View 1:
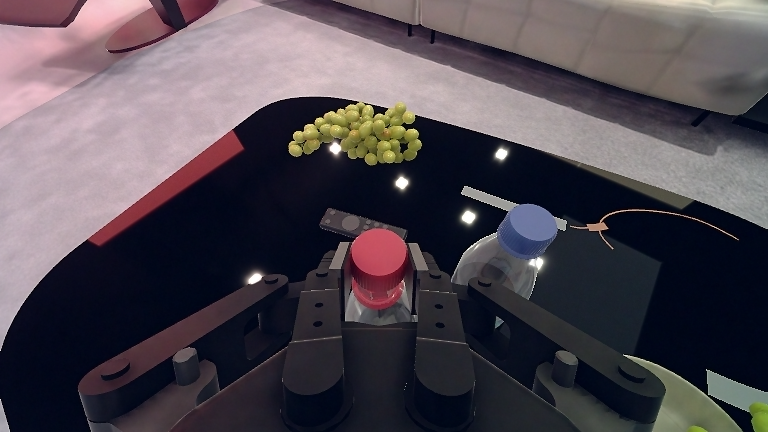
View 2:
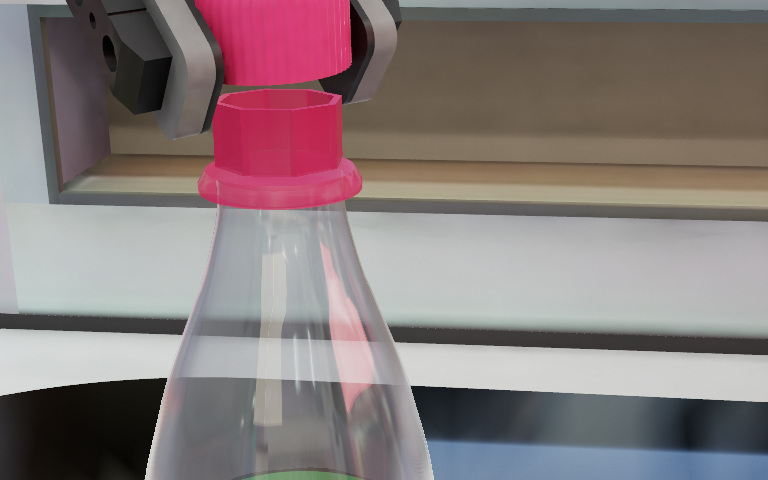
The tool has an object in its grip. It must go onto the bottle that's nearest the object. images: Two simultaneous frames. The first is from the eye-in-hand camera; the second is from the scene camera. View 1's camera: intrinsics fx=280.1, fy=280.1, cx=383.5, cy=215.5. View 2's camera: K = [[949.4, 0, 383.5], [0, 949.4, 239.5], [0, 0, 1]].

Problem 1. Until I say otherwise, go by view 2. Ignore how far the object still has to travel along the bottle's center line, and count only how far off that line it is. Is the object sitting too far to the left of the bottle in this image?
Yes
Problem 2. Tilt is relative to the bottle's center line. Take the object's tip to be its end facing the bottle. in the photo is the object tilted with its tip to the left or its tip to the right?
right
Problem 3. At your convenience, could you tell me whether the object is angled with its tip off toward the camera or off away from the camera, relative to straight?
Away
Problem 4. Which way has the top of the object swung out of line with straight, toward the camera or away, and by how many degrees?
Toward the camera, 5°
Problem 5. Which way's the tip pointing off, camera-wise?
Away from the camera.
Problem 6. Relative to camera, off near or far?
Near
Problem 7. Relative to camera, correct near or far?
Far
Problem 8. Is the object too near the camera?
Yes
